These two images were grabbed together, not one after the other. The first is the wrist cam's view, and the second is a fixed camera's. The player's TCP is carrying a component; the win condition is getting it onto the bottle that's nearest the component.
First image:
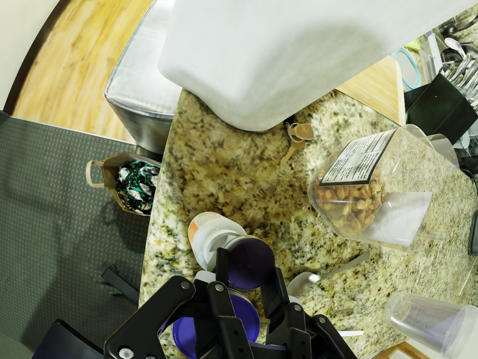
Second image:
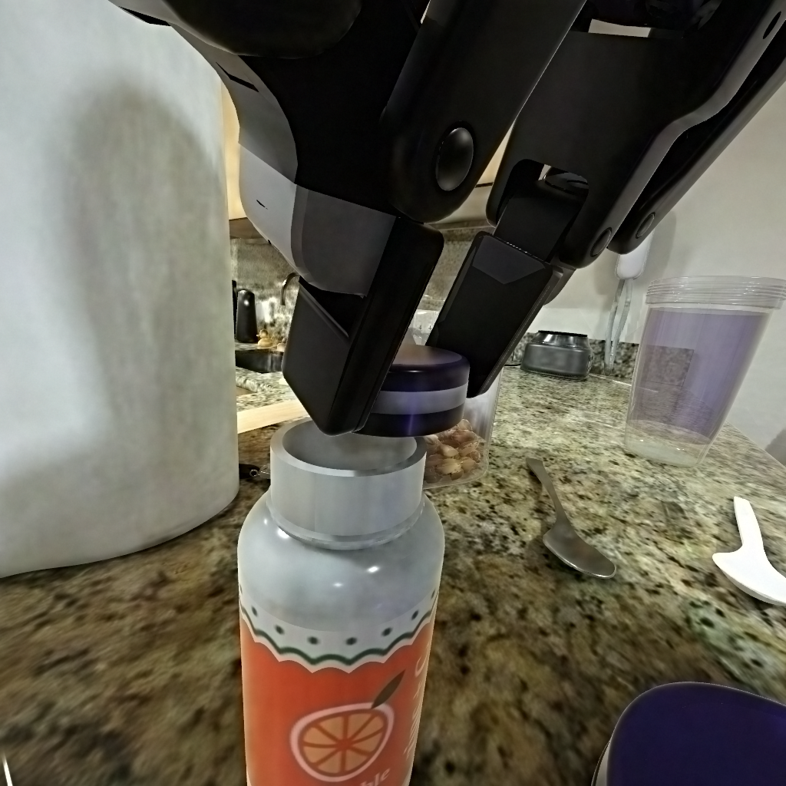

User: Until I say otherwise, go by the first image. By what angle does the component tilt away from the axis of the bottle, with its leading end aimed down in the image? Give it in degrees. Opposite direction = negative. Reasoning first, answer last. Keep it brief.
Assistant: Leading end at (244, 259)
10 mm back along its center line: (248, 263)
If it were straight, that would be at (248, 263)
The difference has a component of 0.0 px up in the image
At about 1.29 px/mm, that's 0.0 / 1.29 = 0.0 mm
Its rear end leans asin(0.0 / 10) = 0° that way
Answer: 0

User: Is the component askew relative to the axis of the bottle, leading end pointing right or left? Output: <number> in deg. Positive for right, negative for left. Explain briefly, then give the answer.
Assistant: Leading end at (244, 259)
10 mm back along its center line: (248, 263)
If it were straight, that would be at (248, 263)
The difference has a component of 0.4 px left
At about 1.32 px/mm, that's 0.4 / 1.32 = 0.3 mm
Its rear end leans asin(0.3 / 10) = 2° that way, so its leading end points right
Answer: 2

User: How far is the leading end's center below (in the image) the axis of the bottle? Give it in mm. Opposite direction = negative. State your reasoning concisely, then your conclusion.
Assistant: Leading end at (244, 259), bottle at (228, 254)
Gap along the axis ≈ 5.7 mm
Pushed straight on, it lands at (242, 257)
Its miss has a component of 4.1 px down in the image
Scale that way ≈ 1.22 px/mm
Offset = 4.1 / 1.22 = 3.4 mm
Answer: 3.4
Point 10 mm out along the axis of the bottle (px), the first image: (231, 258)
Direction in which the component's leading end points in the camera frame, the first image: [-0.25, 0.05, 0.97]
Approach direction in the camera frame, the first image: [-0.27, 0.05, 0.96]
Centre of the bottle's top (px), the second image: (351, 438)
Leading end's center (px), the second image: (384, 407)
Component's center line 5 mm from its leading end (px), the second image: (386, 388)
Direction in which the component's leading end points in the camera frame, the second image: [-0.07, 0.96, 0.27]
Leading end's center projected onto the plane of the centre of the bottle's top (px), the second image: (383, 427)
